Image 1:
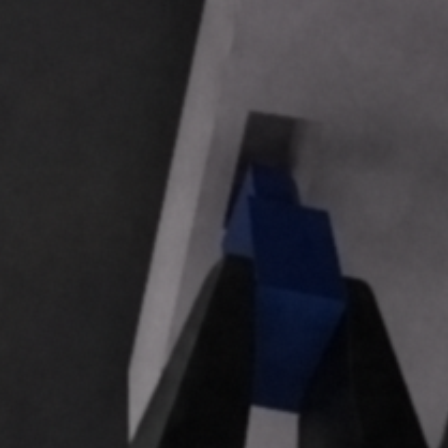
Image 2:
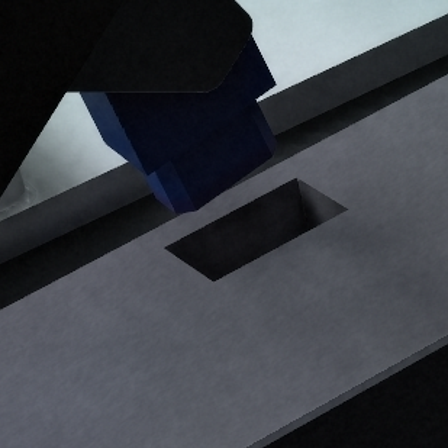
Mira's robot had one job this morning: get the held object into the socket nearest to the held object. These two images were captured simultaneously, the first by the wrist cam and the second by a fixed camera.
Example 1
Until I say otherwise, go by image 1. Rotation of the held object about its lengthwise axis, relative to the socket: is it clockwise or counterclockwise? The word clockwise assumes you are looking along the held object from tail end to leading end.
Clockwise
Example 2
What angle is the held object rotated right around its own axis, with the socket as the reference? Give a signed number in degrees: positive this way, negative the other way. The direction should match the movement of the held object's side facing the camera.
3.3
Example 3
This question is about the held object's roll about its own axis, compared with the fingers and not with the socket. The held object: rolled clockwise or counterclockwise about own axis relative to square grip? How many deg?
Counterclockwise, 1.2 degrees
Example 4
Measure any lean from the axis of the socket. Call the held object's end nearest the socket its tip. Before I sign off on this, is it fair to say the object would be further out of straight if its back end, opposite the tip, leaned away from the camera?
Yes
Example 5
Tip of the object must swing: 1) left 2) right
1
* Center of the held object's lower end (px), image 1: (260, 209)
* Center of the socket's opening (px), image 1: (272, 176)
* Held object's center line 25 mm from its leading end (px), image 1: (277, 341)
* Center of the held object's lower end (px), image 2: (220, 173)
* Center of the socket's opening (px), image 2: (255, 228)
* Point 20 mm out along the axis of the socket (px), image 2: (223, 101)
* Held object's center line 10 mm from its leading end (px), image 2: (191, 116)
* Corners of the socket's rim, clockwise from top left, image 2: (162, 248), (296, 177), (348, 209), (213, 282)
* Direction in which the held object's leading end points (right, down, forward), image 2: [0.35, 0.73, 0.59]
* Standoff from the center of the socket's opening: 8.3 mm
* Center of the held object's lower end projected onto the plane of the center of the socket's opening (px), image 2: (233, 225)
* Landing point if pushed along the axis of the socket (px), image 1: (252, 181)
